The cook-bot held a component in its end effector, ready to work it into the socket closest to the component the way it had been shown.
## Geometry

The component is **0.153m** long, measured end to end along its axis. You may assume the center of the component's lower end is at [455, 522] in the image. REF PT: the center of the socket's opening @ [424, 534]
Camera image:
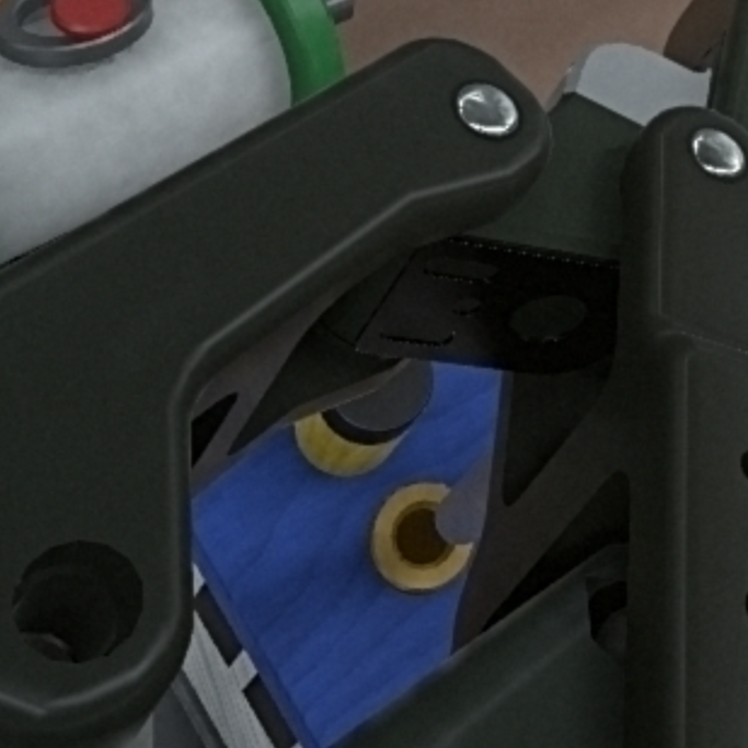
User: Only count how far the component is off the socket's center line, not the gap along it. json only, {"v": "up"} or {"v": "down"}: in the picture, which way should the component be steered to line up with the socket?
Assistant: {"v": "up"}
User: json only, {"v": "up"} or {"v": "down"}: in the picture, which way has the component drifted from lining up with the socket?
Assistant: {"v": "down"}
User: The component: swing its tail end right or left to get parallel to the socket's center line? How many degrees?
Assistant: left, 3 degrees
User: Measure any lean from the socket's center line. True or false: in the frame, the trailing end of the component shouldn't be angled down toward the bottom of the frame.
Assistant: False
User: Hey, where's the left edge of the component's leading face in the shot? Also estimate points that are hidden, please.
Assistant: [432, 518]
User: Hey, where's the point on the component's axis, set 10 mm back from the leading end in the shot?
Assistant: [479, 498]
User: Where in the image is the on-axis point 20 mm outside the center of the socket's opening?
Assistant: [460, 496]
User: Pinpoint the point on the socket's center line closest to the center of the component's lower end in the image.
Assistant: [445, 511]
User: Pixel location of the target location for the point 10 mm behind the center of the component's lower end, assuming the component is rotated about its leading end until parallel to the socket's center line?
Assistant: [474, 503]
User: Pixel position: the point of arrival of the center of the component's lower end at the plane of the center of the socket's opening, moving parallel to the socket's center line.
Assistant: [433, 545]
